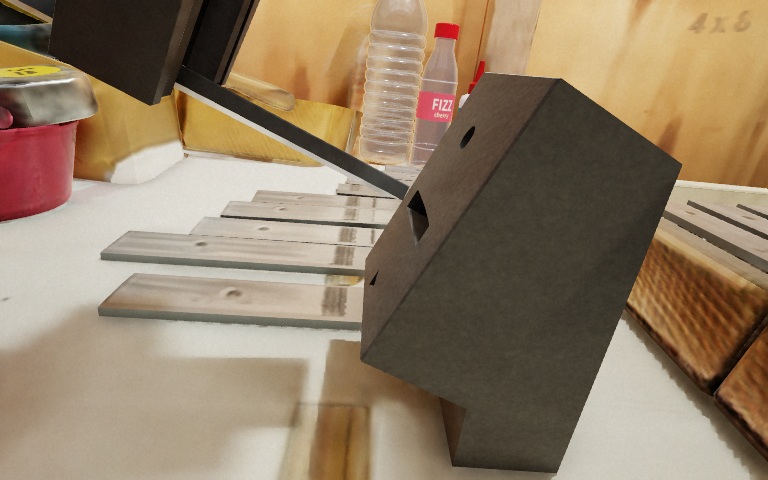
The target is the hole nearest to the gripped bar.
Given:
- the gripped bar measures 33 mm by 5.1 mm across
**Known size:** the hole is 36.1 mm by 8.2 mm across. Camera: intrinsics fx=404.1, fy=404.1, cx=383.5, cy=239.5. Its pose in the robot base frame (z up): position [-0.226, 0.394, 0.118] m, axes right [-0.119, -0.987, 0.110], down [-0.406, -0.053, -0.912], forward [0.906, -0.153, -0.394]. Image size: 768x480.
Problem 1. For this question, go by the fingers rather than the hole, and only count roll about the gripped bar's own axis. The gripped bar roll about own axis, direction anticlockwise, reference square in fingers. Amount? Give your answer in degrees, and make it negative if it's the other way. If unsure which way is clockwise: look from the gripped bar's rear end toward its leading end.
18.3
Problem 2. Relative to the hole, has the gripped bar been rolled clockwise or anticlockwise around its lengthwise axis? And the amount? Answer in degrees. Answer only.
Anticlockwise, 17.3°
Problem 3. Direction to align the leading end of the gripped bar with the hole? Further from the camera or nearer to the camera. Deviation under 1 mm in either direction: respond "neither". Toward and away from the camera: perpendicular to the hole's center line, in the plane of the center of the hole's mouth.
Nearer
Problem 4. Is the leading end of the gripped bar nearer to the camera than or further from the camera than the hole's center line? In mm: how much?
Further, 3.8 mm
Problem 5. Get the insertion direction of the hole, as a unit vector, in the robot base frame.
[-0.09, -0.91, -0.41]
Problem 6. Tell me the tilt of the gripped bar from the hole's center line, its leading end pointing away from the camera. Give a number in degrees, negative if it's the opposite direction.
1.1
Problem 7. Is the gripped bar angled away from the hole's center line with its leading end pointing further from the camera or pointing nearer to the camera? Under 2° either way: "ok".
ok
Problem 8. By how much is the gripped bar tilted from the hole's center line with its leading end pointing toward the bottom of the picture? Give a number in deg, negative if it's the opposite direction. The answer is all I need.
-1.9
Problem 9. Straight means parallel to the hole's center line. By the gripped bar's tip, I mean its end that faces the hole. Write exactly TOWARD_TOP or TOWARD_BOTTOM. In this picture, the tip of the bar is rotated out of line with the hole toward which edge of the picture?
TOWARD_TOP
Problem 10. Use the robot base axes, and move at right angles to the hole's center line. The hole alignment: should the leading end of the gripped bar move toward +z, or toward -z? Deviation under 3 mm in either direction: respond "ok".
ok
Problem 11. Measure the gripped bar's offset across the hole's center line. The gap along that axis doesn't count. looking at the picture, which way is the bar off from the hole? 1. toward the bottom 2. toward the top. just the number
2
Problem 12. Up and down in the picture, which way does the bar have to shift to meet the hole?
Down
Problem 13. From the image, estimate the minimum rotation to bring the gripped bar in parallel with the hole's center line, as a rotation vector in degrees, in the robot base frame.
[2, 0, -1]
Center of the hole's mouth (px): (417, 214)
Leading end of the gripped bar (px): (395, 190)
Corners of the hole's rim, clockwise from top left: (418, 188), (430, 223), (415, 246), (406, 206)
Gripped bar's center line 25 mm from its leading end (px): (327, 155)
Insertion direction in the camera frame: [0.86, 0.46, 0.22]
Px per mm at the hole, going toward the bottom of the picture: 3.0
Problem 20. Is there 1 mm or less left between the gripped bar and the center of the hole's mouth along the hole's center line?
No
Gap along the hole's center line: 9.6 mm
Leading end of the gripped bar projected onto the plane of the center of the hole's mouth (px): (419, 204)
